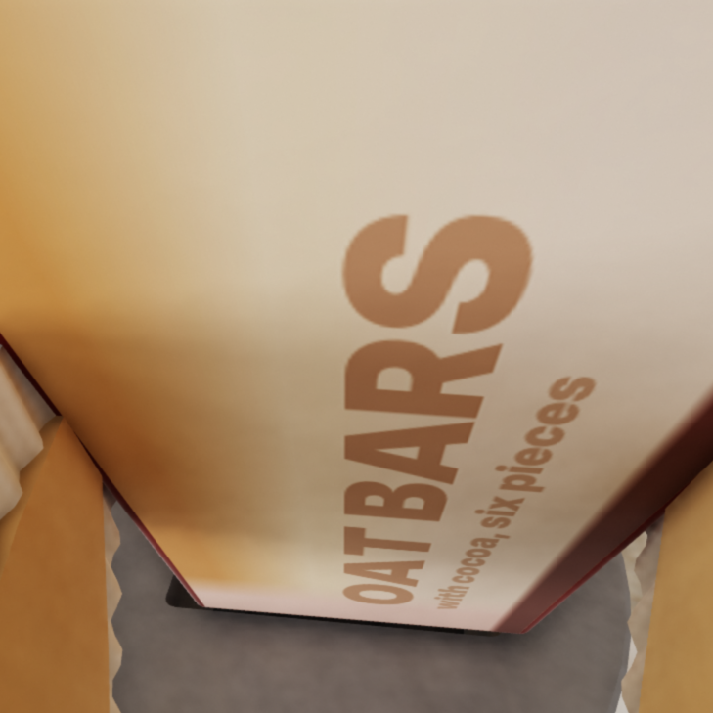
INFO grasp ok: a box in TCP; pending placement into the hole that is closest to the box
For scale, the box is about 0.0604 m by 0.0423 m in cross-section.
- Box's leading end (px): (367, 512)
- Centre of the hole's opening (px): (342, 517)
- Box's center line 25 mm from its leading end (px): (372, 450)
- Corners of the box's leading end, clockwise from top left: (241, 415), (505, 434), (529, 636), (195, 608)
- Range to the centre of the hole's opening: 12.0 cm
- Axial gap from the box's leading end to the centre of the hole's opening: 6.1 mm
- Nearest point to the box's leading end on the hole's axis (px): (342, 500)
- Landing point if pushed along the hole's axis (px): (365, 528)
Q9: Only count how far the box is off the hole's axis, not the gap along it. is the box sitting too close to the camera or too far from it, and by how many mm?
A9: too close to the camera, 2.5 mm
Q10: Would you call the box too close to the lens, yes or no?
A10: Yes
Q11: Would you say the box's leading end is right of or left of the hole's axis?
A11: Right
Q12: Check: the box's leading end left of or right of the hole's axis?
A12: Right
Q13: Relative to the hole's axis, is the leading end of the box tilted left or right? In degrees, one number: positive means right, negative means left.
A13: 0
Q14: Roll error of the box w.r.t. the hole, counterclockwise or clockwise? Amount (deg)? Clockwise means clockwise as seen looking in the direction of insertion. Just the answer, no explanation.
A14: 0 deg
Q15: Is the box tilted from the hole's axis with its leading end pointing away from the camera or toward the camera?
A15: Away
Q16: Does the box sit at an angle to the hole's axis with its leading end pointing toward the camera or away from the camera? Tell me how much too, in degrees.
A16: 11 deg away
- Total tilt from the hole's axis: 11 deg
